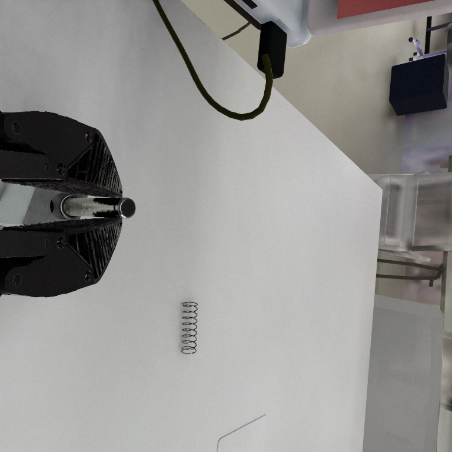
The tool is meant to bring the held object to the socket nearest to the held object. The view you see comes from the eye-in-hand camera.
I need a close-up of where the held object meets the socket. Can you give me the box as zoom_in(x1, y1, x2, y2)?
zoom_in(30, 140, 130, 240)
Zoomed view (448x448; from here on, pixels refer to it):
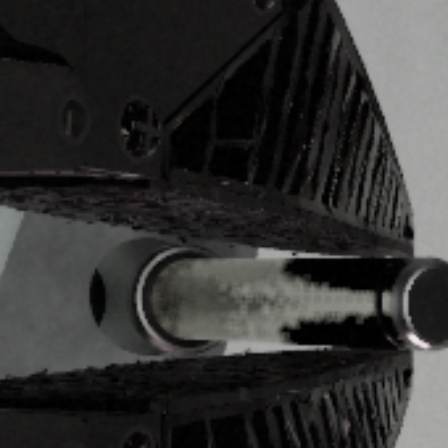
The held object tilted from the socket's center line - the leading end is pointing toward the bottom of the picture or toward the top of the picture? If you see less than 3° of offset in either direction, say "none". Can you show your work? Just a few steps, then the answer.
Leading end at [180, 299]
50 mm back along its center line: [399, 303]
If it were straight, that would be at [395, 298]
The difference has a component of 5.9 px toward the bottom of the picture
At about 8.7 px/mm, that's 5.9 / 8.7 = 0.7 mm
Its back end leans asin(0.7 / 50) = 1° that way, so its leading end points toward the top of the picture
Answer: none
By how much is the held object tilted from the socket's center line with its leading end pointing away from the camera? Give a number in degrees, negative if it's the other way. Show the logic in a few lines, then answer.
Leading end at [180, 299]
50 mm back along its center line: [399, 303]
If it were straight, that would be at [395, 298]
The difference has a component of 3.8 px further from the camera
At about 7.57 px/mm, that's 3.8 / 7.57 = 0.5 mm
Its back end leans asin(0.5 / 50) = 1° that way, so its leading end points nearer to the camera
Answer: -1
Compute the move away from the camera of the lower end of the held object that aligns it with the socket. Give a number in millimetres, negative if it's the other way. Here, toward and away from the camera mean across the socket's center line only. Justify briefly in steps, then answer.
Leading end at [180, 299], socket at [150, 296]
Gap along the axis ≈ 0.9 mm
Pushed straight in, it lands at [177, 299]
Its miss has a component of 27.2 px further from the camera
Scale that way ≈ 7.34 px/mm
Offset = 27.2 / 7.34 = 3.7 mm
Answer: -3.7
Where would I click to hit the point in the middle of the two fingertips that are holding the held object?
[379, 303]
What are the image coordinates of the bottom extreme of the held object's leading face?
[182, 354]
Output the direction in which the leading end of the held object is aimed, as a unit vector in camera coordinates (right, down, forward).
[-0.79, -0.05, 0.62]
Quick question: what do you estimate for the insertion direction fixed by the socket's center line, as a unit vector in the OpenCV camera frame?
[-0.78, -0.03, 0.62]
